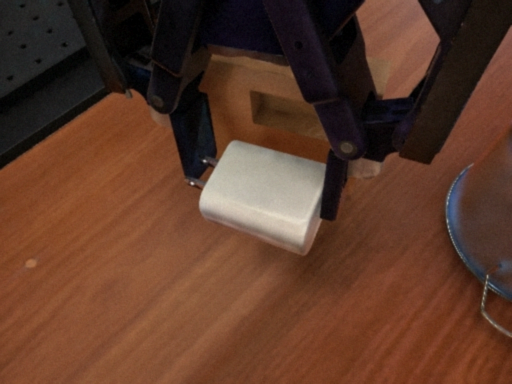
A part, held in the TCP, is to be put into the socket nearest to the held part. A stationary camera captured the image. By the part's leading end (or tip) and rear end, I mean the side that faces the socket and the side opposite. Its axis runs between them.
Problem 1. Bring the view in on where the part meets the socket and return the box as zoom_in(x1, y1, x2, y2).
zoom_in(190, 90, 390, 290)
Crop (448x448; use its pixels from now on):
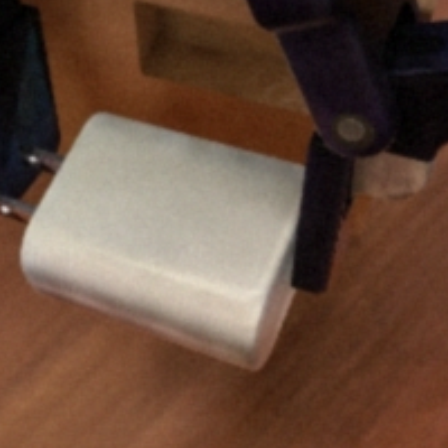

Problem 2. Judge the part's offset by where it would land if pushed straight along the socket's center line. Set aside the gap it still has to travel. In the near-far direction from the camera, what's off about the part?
It's too far from the camera.

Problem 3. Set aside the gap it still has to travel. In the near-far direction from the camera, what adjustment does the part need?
Move it nearer the camera.

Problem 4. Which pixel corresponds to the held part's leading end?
(214, 156)

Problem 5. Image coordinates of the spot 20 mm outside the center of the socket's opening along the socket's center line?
(217, 137)

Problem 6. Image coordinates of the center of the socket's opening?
(244, 63)

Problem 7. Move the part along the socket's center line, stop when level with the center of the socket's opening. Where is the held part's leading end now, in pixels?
(245, 69)

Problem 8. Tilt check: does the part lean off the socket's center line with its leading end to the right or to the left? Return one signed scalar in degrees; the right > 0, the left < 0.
5

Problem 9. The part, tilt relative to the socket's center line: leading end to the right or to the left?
Right

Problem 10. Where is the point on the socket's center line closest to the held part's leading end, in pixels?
(212, 151)

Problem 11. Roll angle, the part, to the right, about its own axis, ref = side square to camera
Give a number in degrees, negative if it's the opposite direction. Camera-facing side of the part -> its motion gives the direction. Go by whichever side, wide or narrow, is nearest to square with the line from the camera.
-19

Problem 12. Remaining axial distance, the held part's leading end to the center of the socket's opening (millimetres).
23.4 mm

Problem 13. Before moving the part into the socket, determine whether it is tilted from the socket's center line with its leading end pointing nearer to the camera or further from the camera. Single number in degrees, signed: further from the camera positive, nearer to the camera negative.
-1

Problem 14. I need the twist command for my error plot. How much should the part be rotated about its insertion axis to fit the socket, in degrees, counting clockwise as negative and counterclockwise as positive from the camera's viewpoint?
-6°

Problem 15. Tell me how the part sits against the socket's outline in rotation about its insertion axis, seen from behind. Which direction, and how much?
Counterclockwise, 6 degrees

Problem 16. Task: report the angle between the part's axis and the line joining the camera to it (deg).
60°

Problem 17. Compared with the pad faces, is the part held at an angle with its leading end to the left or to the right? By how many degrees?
Right, 1°
